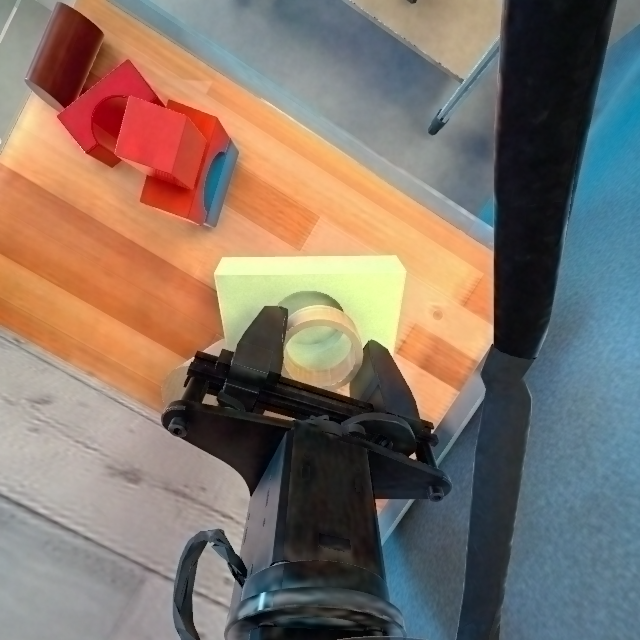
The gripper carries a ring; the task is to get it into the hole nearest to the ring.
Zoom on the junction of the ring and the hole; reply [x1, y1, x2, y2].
[220, 210, 380, 370]
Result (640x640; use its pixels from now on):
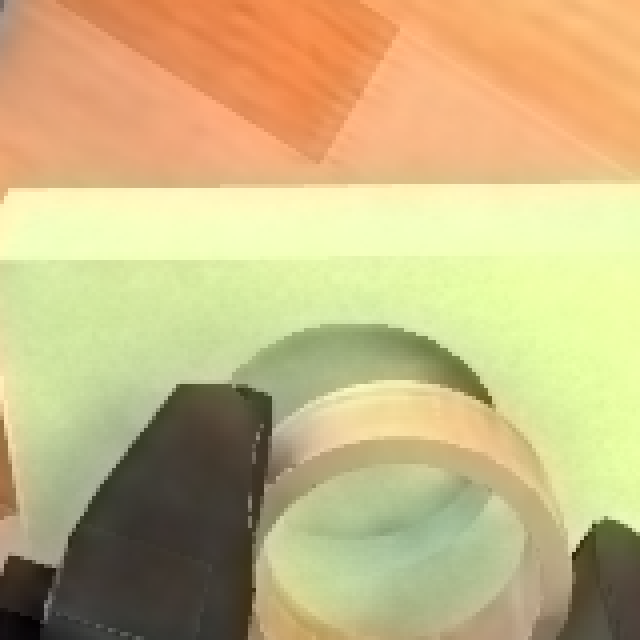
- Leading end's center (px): [395, 527]
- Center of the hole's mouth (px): [353, 456]
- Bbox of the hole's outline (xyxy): [203, 322, 502, 574]
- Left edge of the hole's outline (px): [204, 466]
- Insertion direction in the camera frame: [-0.05, -0.53, 0.85]
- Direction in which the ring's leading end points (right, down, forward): [-0.03, -0.44, 0.90]
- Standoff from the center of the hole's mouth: 20.4 mm
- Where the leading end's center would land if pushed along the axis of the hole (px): [387, 441]
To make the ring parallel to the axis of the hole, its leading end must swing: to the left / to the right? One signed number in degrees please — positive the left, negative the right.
+1
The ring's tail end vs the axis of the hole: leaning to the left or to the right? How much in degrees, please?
1° left
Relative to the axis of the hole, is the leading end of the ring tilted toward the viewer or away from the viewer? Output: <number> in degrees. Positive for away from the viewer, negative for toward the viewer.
+6
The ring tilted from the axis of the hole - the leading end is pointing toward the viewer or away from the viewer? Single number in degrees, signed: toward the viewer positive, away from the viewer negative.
-6
